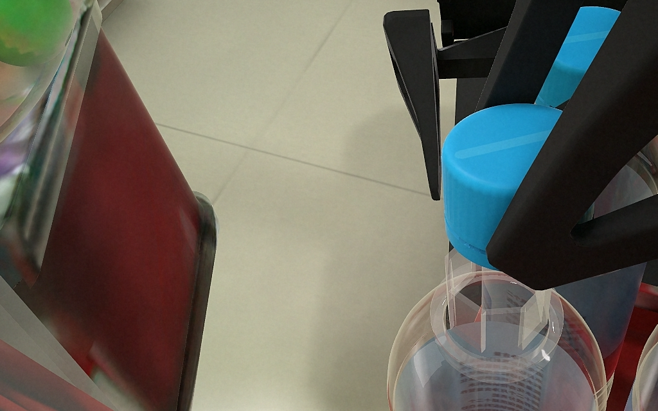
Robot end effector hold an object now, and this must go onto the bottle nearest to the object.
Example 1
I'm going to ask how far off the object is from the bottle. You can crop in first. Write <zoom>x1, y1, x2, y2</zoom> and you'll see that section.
<zoom>348, 100, 658, 410</zoom>
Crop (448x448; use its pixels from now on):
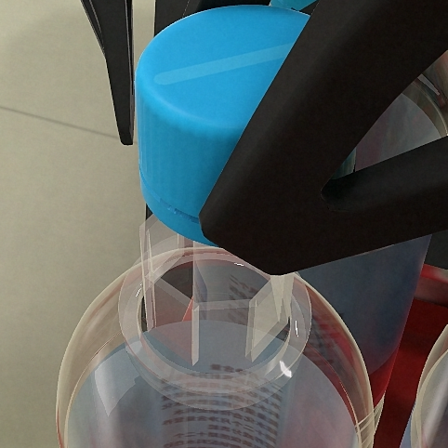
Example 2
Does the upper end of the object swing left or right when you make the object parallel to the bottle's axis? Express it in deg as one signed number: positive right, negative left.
+2.3
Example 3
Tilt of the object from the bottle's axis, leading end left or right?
Right
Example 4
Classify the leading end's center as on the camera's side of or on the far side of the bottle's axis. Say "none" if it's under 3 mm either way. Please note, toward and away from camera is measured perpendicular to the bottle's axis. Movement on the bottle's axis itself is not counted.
none
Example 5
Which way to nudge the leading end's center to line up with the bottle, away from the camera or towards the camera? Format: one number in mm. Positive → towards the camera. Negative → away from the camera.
+1.1
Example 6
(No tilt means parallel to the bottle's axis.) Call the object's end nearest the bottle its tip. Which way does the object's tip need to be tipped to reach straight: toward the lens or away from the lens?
Away from the lens, by 10.6°.
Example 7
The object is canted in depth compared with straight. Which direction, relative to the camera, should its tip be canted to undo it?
Away from the camera
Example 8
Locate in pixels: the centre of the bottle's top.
(215, 245)
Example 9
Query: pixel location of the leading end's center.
(244, 176)
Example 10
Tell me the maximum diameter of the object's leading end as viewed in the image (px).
213 px
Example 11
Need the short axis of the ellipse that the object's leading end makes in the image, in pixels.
138 px
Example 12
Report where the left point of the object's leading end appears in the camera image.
(140, 174)
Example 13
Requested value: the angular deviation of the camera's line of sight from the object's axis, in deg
48.1°
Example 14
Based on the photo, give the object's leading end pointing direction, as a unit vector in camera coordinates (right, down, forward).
[0.15, 0.76, 0.63]
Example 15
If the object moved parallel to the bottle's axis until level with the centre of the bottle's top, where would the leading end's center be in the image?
(240, 241)
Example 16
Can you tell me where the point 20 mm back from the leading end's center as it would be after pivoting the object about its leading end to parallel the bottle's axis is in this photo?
(250, 82)
